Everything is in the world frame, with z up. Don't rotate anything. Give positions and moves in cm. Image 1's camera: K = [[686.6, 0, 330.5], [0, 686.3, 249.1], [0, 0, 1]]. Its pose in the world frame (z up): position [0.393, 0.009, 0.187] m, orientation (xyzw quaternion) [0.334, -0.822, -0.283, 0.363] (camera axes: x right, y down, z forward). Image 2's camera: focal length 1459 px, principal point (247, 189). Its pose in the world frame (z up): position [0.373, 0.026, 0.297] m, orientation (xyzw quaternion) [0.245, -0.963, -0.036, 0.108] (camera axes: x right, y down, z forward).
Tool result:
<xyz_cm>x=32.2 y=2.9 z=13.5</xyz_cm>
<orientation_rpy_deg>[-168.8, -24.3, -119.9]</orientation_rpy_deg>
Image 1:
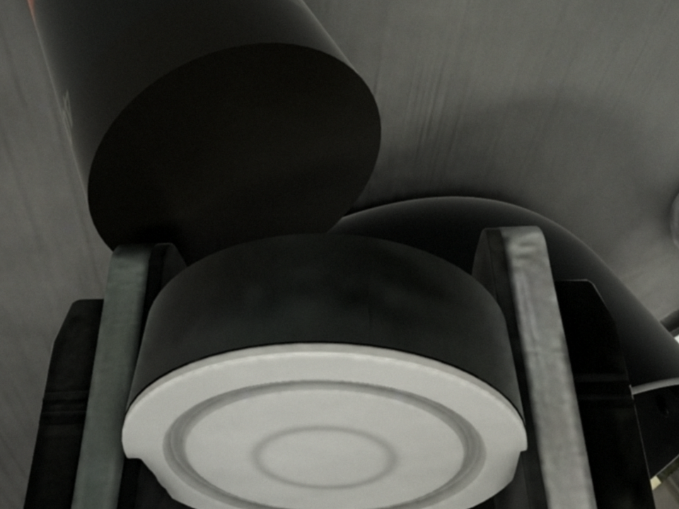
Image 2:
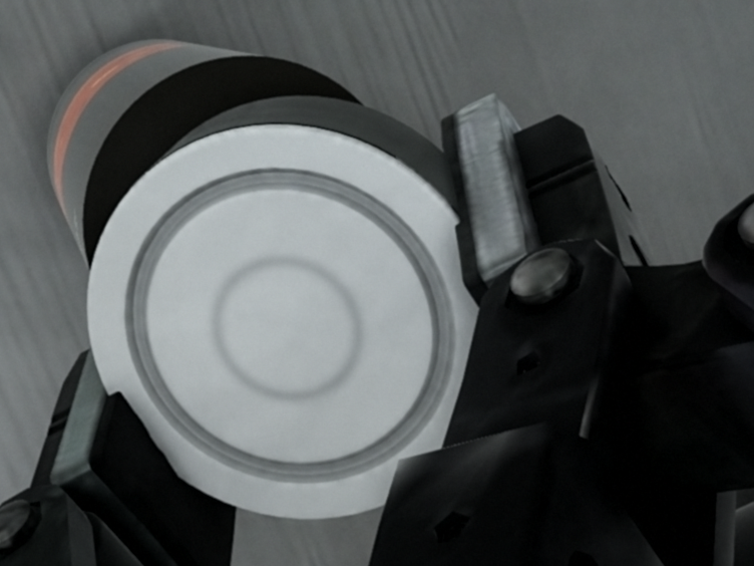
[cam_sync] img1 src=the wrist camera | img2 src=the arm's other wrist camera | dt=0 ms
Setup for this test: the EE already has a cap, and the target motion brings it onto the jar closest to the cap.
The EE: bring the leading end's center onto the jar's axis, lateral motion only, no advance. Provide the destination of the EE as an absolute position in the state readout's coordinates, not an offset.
x=32.5 y=2.7 z=13.5
